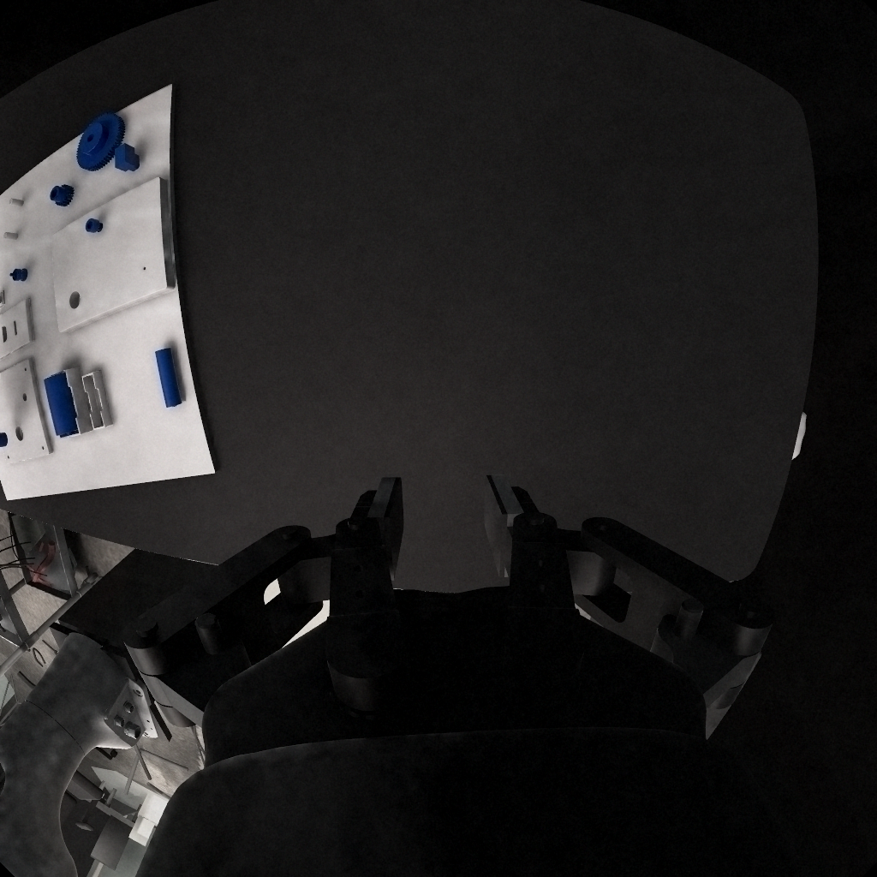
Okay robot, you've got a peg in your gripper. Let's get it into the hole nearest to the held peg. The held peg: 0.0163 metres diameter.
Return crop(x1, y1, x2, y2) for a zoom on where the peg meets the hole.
crop(0, 380, 100, 480)
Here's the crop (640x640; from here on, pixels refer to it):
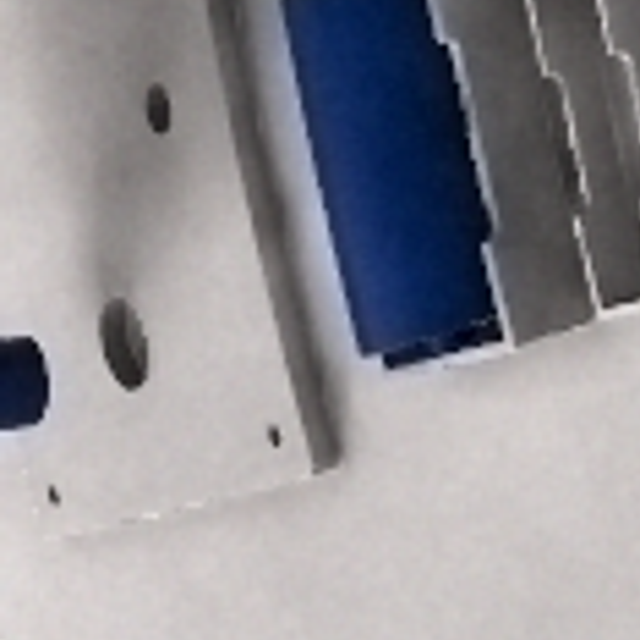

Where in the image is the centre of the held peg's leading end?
(30, 380)

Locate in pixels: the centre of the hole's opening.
(123, 344)

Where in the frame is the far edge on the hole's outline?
(102, 351)

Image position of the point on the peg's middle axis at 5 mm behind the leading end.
(11, 383)

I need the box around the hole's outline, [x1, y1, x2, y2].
[99, 297, 147, 390]

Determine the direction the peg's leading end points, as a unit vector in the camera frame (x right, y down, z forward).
[-0.01, -0.11, 0.99]

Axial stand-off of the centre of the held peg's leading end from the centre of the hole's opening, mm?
17.7 mm

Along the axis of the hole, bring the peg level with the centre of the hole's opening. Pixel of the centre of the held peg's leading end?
(96, 355)

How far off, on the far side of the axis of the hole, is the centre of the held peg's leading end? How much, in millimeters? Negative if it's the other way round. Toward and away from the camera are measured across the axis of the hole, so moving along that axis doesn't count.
11.4

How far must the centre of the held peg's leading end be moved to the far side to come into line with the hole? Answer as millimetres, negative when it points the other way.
-11.4

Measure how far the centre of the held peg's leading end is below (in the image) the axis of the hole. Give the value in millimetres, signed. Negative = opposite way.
0.2
